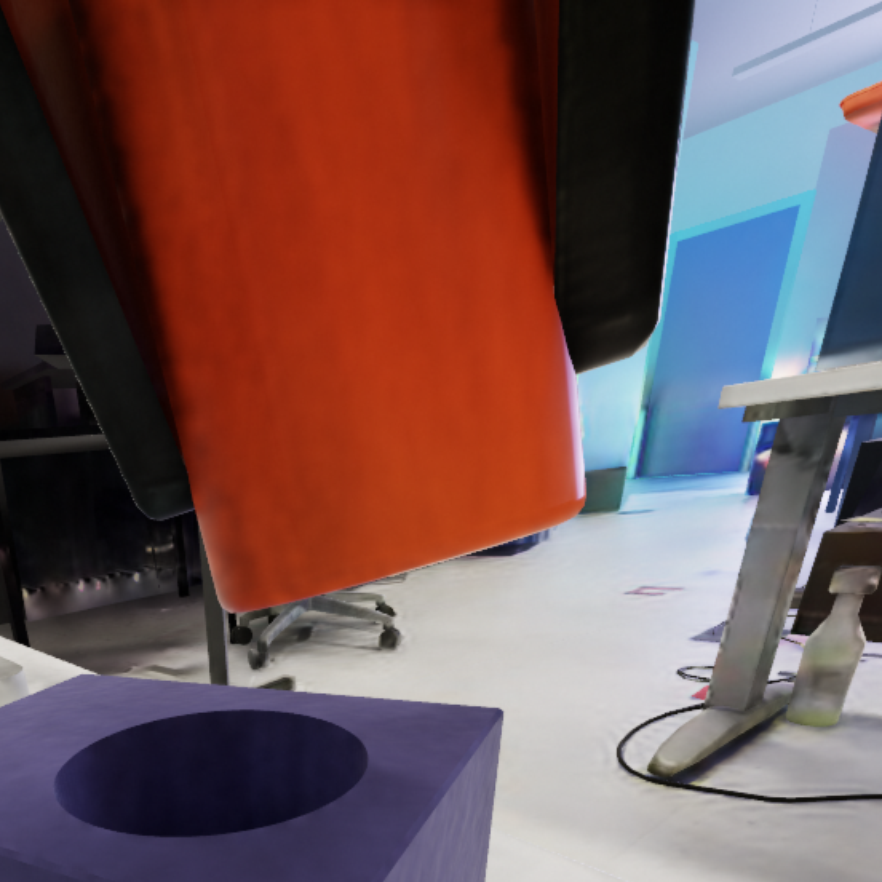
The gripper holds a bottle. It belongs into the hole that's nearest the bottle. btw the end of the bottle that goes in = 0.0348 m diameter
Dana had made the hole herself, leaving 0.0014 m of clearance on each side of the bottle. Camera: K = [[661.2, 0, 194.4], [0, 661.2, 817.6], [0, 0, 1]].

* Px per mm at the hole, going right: 8.2
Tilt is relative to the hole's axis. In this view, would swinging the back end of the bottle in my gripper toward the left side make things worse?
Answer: Yes
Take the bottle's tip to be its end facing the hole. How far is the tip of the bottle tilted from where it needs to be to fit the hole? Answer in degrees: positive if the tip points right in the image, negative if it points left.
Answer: +10°
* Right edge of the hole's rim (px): [367, 752]
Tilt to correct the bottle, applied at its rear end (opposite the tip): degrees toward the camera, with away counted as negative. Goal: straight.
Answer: 7°
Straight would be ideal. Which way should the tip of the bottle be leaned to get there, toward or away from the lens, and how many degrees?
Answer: Away from the lens, 7°
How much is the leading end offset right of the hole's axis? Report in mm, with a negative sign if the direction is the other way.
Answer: 20
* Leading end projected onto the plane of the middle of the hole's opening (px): [383, 755]
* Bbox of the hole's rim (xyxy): [53, 709, 367, 836]
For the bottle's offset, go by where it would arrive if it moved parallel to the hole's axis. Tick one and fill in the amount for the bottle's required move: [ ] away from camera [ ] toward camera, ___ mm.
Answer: Away from camera, 1 mm
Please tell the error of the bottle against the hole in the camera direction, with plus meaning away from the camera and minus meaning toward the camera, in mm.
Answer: -1 mm
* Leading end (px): [388, 569]
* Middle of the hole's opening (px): [208, 760]
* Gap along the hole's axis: 20 mm
